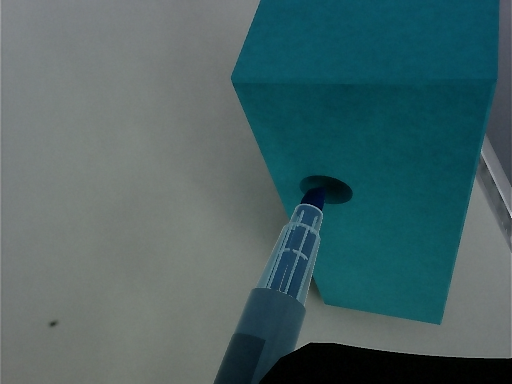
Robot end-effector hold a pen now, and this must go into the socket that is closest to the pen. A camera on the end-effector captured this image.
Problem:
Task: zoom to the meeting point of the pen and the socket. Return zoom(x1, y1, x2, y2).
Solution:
zoom(180, 120, 430, 370)
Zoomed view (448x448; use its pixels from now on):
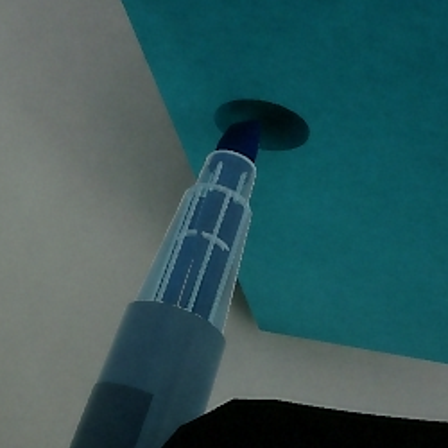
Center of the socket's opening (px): [261, 126]
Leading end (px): [246, 122]
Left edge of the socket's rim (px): [213, 115]
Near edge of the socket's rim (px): [267, 101]
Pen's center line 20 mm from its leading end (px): [195, 268]
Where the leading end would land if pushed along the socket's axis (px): [247, 119]
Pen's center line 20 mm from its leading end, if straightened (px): [210, 278]
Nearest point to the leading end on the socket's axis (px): [260, 128]
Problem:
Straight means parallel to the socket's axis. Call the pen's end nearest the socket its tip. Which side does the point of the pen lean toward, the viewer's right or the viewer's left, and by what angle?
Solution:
The viewer's right, 5°
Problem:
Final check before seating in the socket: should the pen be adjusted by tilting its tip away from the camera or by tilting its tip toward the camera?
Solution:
It should be adjusted by tilting its tip 5° toward the camera.
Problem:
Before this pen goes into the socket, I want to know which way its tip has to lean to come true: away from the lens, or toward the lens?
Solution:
Toward the lens
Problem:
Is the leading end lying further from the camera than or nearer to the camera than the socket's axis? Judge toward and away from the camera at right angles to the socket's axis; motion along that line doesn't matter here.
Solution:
Nearer
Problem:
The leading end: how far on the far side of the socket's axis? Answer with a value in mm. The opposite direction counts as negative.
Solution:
-0.8
